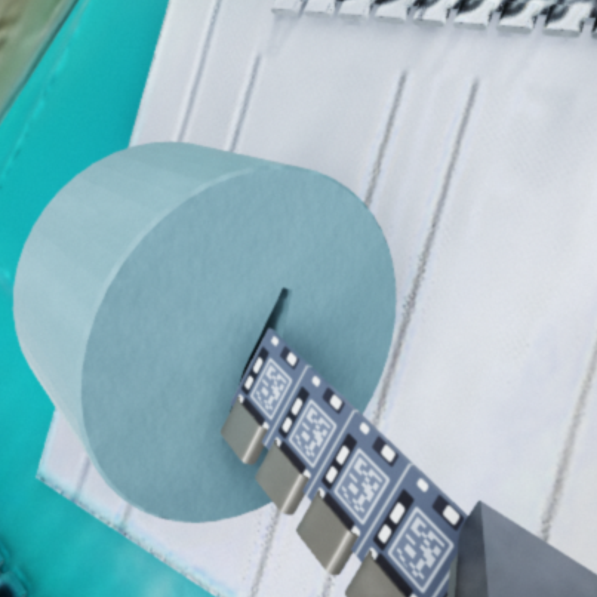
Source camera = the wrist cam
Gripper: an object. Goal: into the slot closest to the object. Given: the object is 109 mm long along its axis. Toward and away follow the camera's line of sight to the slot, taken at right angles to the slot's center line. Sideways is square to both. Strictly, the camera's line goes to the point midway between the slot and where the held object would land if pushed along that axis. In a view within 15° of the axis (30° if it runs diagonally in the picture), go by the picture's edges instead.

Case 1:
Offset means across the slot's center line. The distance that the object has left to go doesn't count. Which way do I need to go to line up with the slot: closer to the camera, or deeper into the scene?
Deeper into the scene.
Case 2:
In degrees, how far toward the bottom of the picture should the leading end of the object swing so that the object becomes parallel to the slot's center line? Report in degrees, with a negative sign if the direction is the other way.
8
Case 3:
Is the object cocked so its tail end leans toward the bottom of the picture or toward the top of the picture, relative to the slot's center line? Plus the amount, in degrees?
down, 8°
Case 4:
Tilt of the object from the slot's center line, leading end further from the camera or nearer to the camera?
nearer
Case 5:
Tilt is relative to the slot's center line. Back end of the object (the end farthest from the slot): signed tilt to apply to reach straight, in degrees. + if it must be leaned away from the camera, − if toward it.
-9°
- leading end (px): (245, 377)
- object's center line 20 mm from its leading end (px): (318, 457)
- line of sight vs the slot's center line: 42°
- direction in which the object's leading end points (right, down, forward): [-0.59, -0.44, 0.68]
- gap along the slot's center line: 0.19 cm
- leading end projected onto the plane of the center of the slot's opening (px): (239, 373)
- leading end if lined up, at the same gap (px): (272, 356)
